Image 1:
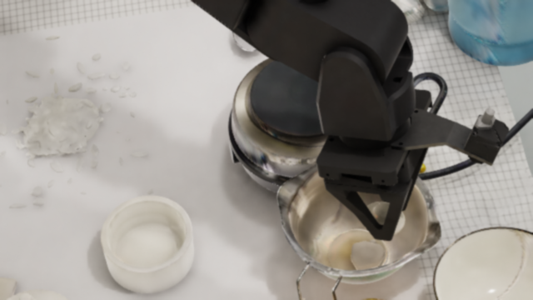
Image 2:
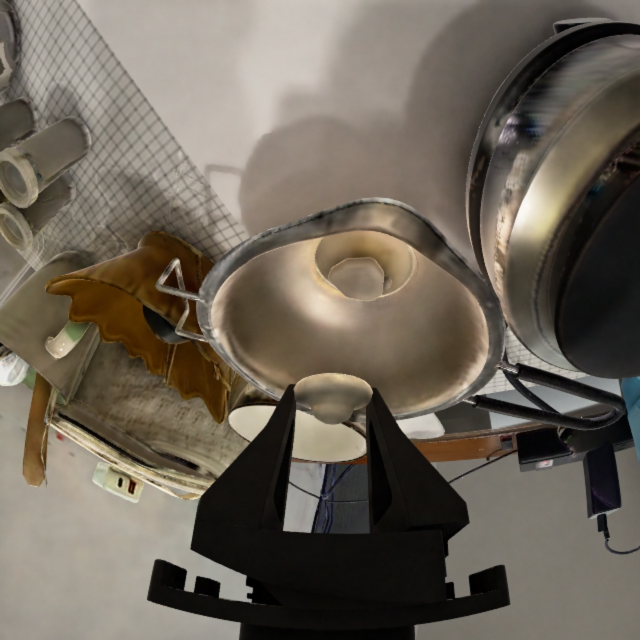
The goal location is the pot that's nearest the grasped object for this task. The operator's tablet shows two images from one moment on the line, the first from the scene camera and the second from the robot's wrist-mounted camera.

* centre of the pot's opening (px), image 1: (358, 213)
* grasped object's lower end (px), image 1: (382, 221)
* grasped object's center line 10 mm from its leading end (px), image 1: (384, 213)
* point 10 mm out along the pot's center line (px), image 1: (358, 206)
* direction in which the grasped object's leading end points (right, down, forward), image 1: [-0.09, 0.71, 0.70]
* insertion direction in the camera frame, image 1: [0.05, 0.63, 0.77]
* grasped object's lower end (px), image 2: (333, 387)
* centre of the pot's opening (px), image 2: (349, 355)
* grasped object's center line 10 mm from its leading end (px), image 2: (332, 408)
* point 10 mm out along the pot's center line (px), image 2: (345, 376)
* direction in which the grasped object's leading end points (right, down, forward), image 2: [0.04, -0.82, 0.57]
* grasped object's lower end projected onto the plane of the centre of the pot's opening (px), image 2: (334, 380)
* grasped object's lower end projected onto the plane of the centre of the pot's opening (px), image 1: (382, 224)
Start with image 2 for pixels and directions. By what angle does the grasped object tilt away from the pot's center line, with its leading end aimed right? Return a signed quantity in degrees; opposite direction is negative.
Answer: -9
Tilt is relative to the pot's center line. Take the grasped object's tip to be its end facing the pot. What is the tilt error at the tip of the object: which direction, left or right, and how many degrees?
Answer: Left, 9°
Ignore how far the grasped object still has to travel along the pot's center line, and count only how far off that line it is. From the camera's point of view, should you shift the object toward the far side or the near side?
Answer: The near side
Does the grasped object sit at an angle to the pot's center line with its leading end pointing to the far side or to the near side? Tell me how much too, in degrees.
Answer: 6° to the near side
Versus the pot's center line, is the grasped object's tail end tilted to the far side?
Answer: yes
